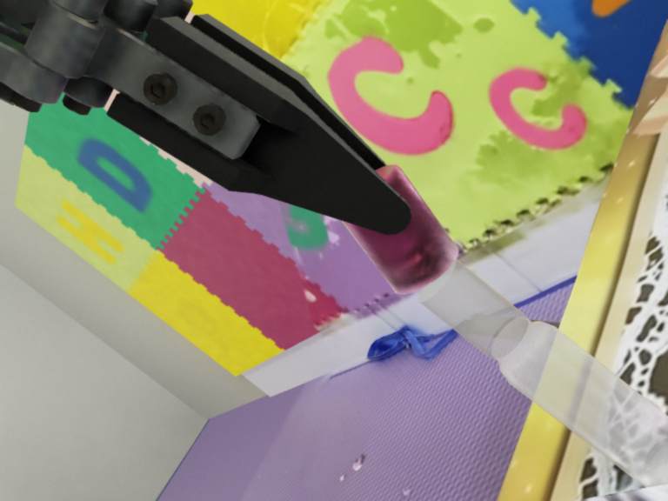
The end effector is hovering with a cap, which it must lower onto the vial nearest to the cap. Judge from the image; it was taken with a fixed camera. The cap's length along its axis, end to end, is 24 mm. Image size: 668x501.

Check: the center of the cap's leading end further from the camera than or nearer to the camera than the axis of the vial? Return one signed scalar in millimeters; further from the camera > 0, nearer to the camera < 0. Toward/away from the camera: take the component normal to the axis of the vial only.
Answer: 0

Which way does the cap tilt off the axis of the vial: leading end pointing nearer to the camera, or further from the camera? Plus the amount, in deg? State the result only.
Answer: Further, 5°

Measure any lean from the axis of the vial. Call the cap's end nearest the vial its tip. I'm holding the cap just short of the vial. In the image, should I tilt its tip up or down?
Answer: Up
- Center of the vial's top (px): (436, 279)
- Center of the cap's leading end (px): (426, 270)
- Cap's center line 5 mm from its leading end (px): (413, 252)
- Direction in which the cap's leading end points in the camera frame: [0.59, 0.77, 0.25]
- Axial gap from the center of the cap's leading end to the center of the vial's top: 3 mm
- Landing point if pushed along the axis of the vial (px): (436, 278)
